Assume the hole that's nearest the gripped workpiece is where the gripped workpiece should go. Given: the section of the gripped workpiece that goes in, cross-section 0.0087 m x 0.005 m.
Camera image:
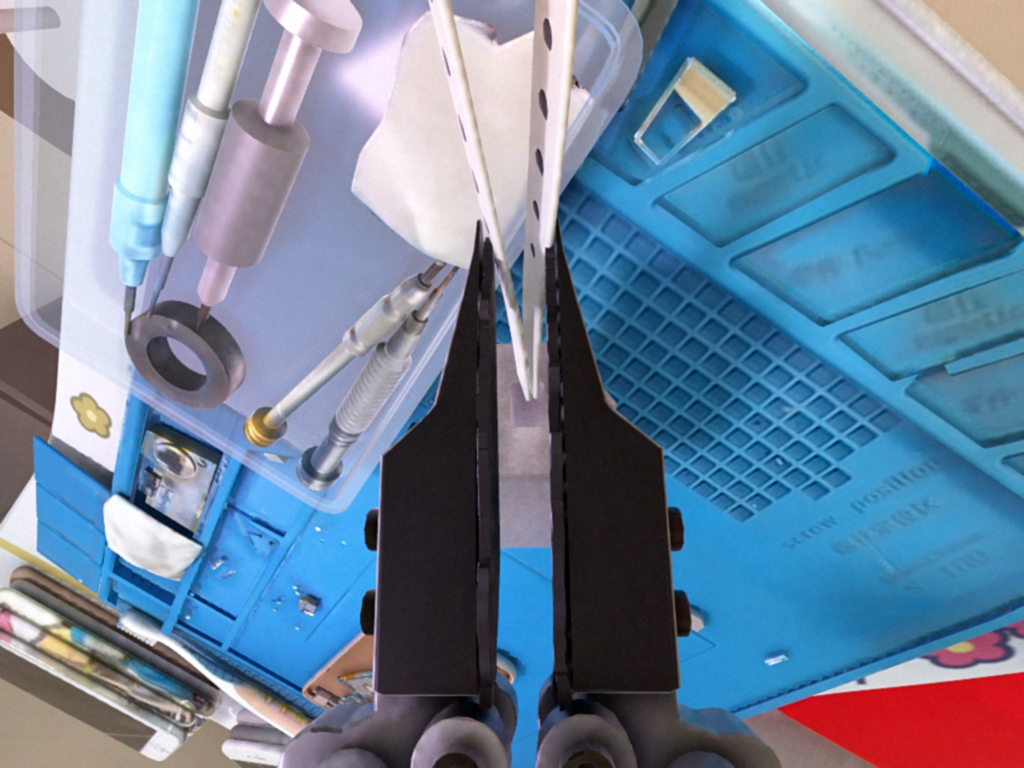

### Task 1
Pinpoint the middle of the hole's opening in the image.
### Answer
x=527, y=404

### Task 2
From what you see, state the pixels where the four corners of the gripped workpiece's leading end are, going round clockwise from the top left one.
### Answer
x=516, y=371, x=529, y=368, x=539, y=397, x=526, y=401

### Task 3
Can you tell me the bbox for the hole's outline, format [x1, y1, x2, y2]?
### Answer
[509, 381, 545, 427]

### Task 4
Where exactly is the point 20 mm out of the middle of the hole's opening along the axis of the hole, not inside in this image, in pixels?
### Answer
x=523, y=349

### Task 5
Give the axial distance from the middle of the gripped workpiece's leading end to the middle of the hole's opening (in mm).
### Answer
3 mm

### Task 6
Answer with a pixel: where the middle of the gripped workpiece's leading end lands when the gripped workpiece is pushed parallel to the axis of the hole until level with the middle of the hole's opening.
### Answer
x=528, y=391

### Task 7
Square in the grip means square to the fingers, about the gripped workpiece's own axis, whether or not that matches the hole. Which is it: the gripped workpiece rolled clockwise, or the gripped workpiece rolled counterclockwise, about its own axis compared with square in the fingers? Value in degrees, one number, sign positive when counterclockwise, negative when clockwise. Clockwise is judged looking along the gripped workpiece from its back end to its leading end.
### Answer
15

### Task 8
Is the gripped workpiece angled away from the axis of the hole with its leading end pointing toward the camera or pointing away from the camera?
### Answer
away

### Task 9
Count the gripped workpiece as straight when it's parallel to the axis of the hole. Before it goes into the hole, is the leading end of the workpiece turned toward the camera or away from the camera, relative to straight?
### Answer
away

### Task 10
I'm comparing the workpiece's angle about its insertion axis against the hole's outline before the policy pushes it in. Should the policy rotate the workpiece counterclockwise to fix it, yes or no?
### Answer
No.

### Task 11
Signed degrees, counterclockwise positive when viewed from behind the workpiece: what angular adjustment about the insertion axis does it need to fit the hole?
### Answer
-16

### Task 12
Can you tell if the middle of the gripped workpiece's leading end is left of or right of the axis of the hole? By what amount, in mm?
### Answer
0 mm

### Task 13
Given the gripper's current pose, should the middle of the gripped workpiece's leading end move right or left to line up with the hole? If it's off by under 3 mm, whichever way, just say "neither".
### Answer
neither

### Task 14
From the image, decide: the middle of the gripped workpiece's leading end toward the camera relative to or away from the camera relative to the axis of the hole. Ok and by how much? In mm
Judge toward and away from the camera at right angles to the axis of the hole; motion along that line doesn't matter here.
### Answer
away, 3 mm

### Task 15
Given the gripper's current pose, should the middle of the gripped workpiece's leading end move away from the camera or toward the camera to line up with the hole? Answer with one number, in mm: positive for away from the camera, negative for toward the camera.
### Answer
-3

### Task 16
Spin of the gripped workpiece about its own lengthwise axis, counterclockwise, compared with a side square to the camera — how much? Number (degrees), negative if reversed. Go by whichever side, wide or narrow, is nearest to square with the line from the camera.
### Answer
13
